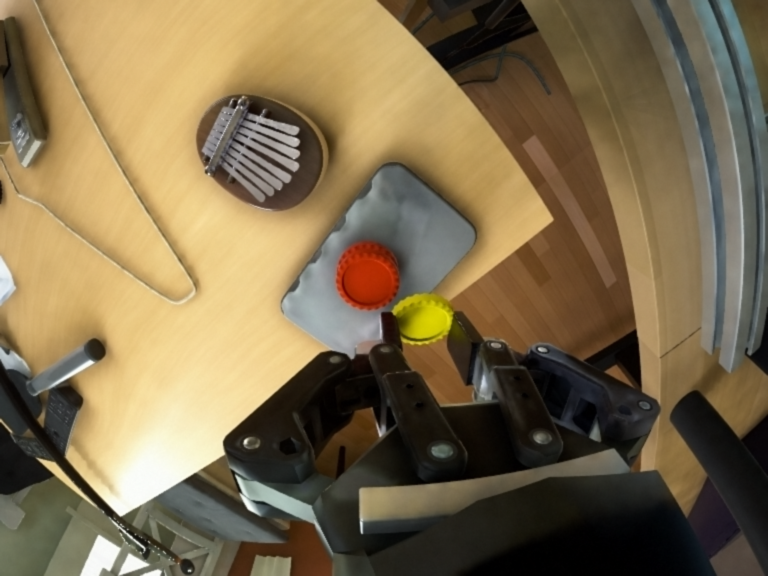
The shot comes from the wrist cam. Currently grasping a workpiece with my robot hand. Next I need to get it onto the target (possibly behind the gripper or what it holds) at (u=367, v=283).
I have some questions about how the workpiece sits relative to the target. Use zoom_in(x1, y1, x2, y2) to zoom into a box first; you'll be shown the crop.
zoom_in(270, 180, 520, 430)
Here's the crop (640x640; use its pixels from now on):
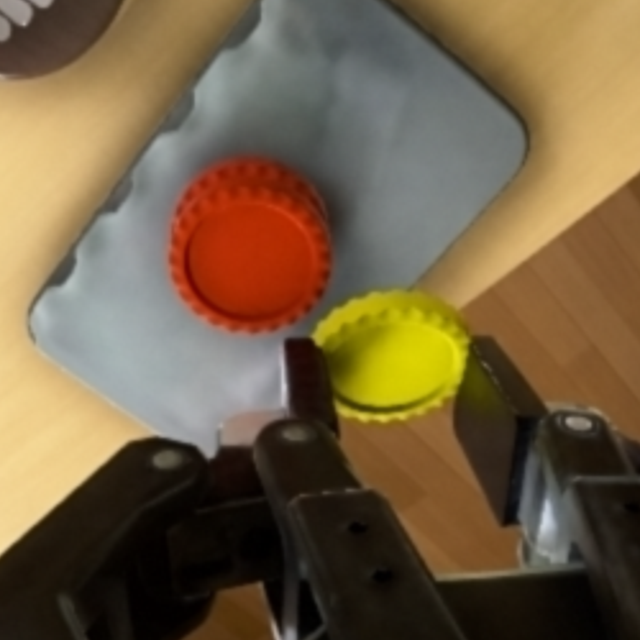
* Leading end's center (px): (388, 348)
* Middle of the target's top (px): (249, 264)
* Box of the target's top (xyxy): [169, 187, 331, 334]
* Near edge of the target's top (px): (243, 186)
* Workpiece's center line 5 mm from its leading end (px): (391, 367)
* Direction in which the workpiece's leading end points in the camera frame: [-0.06, -0.67, 0.74]
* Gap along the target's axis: 8.2 mm
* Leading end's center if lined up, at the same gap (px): (247, 283)
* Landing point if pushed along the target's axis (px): (384, 327)
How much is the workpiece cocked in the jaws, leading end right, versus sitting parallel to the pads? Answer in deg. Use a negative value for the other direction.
0
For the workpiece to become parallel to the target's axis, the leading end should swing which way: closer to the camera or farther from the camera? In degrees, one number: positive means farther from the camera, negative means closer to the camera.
16
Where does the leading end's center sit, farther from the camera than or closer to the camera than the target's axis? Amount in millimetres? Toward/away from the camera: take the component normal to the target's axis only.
15.6 mm farther
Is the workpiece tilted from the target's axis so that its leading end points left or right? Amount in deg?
3 degrees left
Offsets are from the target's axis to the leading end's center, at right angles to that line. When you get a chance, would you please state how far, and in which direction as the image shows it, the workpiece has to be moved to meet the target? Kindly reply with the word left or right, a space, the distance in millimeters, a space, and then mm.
left 26.2 mm
